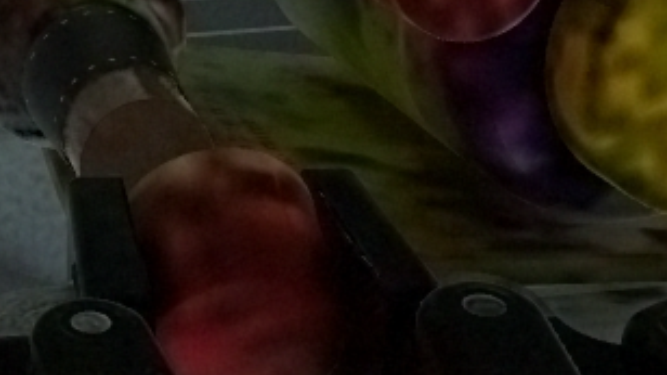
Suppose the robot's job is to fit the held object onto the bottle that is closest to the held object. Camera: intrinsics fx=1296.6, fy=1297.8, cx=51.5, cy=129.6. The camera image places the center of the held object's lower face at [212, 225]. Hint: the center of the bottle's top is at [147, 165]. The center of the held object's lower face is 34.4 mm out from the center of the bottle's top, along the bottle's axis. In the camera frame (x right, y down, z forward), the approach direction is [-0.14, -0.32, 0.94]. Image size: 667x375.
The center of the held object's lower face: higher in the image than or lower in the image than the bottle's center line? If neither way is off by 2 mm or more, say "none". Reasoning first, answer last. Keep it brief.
Leading end at [212, 225], bottle at [147, 165]
Gap along the axis ≈ 34.4 mm
Pushed straight on, it lands at [156, 137]
Its miss has a component of 26.9 px toward the top of the picture
Scale that way ≈ 6.18 px/mm
Offset = 26.9 / 6.18 = 4.4 mm
Answer: Higher
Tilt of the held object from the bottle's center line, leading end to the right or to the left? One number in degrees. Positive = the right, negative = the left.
+3
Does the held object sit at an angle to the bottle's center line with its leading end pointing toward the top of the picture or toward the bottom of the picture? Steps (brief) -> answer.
Leading end at [212, 225]
20 mm back along its center line: [242, 343]
If it were straight, that would be at [257, 294]
The difference has a component of 53.2 px toward the bottom of the picture
At about 7.92 px/mm, that's 53.2 / 7.92 = 6.7 mm
Its rear end leans asin(6.7 / 20) = 20° that way, so its leading end points toward the top of the picture
Answer: Up
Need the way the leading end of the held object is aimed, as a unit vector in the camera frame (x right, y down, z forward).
[-0.07, -0.62, 0.78]
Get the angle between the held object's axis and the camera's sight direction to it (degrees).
44 degrees
